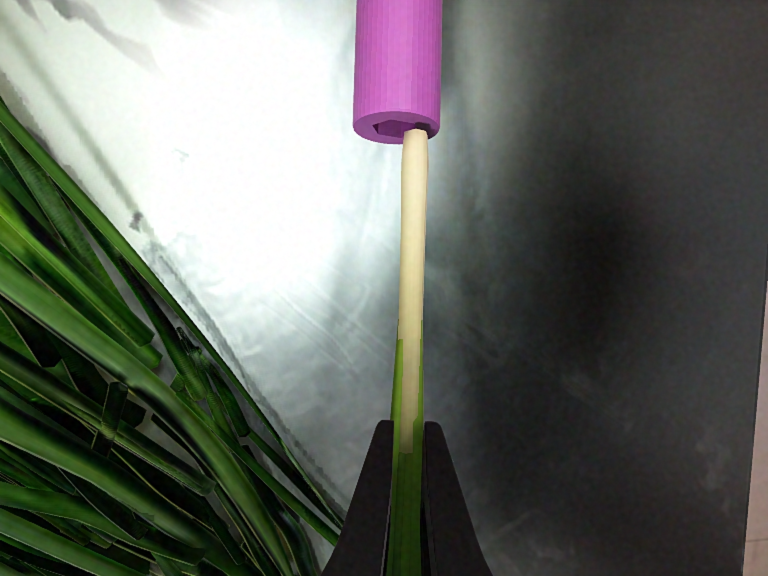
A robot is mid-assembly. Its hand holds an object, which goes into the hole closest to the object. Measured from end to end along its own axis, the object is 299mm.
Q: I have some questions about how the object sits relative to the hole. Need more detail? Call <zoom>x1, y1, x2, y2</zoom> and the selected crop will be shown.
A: <zoom>370, 60, 560, 250</zoom>
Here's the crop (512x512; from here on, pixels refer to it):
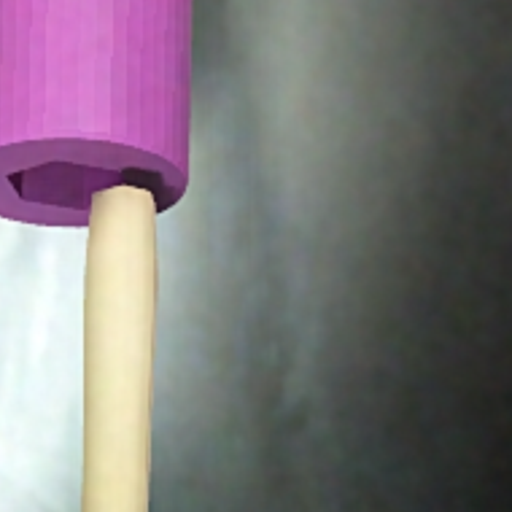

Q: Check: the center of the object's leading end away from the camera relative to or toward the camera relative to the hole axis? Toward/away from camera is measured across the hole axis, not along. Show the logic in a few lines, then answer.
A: Leading end at (124, 185), hole at (70, 186)
Gap along the axis ≈ 1.8 mm
Pushed straight in, it lands at (124, 165)
Its miss has a component of 21.4 px toward the camera
Scale that way ≈ 4.28 px/mm
Offset = 21.4 / 4.28 = 5.0 mm
So: toward

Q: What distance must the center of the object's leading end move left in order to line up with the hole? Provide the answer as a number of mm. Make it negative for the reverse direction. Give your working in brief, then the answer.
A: Leading end at (124, 185), hole at (70, 186)
Gap along the axis ≈ 1.8 mm
Pushed straight in, it lands at (124, 165)
Its miss has a component of 53.8 px right
Scale that way ≈ 10.91 px/mm
Offset = 53.8 / 10.91 = 4.9 mm
So: +4.9

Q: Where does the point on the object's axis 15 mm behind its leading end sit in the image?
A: (119, 348)

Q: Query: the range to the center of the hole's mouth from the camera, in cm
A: 14.2 cm

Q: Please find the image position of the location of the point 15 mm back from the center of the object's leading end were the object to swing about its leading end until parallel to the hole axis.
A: (120, 348)

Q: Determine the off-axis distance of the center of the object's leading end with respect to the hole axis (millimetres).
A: 7.0
